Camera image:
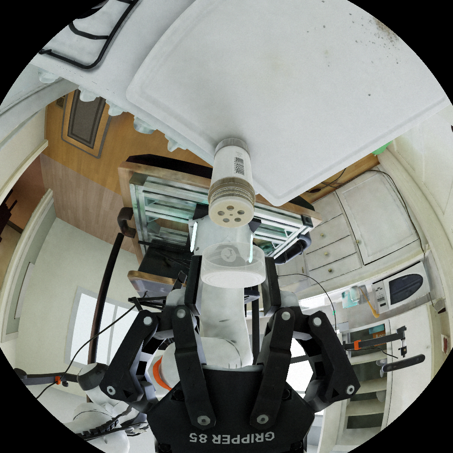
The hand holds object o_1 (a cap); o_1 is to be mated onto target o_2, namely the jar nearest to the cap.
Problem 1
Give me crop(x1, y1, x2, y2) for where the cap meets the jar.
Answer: crop(170, 180, 320, 330)
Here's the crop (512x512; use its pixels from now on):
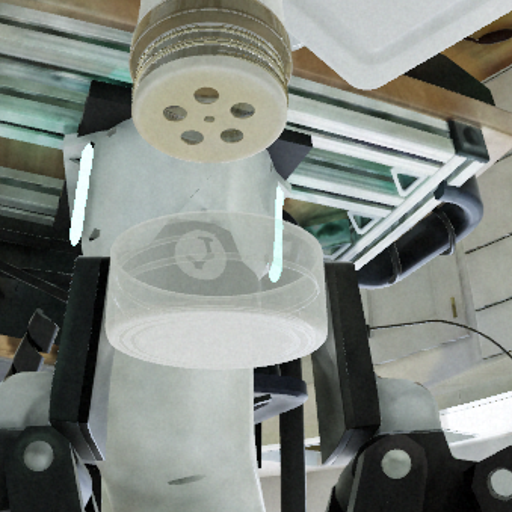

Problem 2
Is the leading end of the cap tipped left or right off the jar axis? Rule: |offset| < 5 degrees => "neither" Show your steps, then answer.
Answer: Leading end at (216, 260)
10 mm back along its center line: (216, 305)
If it were straight, that would be at (216, 305)
The difference has a component of 0.1 px left
At about 5.02 px/mm, that's 0.1 / 5.02 = 0.0 mm
Its back end leans asin(0.0 / 10) = 0° that way
Answer: neither

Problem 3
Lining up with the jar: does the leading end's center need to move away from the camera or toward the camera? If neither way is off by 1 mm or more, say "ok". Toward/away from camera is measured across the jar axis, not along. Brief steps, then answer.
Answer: Leading end at (216, 260), jar at (209, 119)
Gap along the axis ≈ 41.3 mm
Pushed straight on, it lands at (216, 107)
Its miss has a component of 12.1 px toward the camera
Scale that way ≈ 2.59 px/mm
Offset = 12.1 / 2.59 = 4.7 mm
Answer: Away

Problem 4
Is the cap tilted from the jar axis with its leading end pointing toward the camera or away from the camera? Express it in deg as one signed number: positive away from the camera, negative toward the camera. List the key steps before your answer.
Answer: Leading end at (216, 260)
10 mm back along its center line: (216, 305)
If it were straight, that would be at (216, 305)
The difference has a component of 0.8 px away from the camera
At about 1.86 px/mm, that's 0.8 / 1.86 = 0.4 mm
Its back end leans asin(0.4 / 10) = 2° that way, so its leading end points toward the camera
Answer: -2
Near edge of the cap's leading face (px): (217, 210)
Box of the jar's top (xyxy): [131, 64, 286, 164]
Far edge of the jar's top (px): (209, 165)
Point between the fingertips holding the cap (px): (215, 276)
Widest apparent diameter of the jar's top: 155 px
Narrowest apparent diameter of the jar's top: 100 px
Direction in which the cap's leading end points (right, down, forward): [0.03, -0.84, 0.55]
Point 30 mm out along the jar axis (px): (208, 224)
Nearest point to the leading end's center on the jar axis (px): (207, 269)
